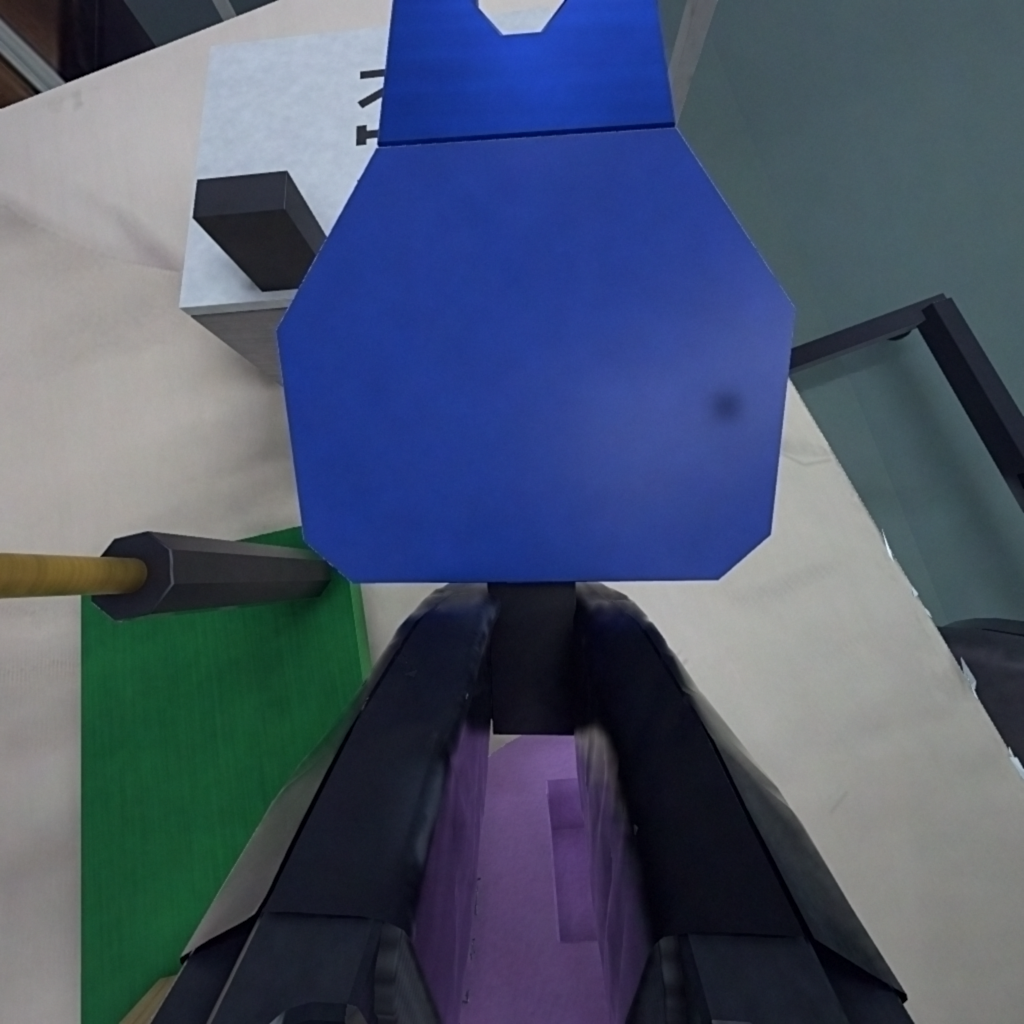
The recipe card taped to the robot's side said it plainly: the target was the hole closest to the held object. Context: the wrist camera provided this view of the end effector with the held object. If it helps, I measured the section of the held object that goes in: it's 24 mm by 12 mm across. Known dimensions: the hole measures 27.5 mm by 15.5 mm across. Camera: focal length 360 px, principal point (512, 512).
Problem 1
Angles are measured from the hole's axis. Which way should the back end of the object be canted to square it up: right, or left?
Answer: It should be canted left.

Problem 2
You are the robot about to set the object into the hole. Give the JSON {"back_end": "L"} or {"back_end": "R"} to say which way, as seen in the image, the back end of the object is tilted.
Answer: {"back_end": "R"}

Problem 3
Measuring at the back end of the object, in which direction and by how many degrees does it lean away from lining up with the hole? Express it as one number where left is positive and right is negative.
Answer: -5°

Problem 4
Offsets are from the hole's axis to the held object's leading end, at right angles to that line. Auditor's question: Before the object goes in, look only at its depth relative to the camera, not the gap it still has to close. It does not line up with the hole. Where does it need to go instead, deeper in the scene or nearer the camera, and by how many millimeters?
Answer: Nearer the camera, 1.0 mm

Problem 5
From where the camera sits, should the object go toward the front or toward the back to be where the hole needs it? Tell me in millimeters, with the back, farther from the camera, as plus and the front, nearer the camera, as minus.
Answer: -1.0 mm

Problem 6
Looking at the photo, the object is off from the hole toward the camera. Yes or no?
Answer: No

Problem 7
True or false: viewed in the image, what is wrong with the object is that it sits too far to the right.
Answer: False
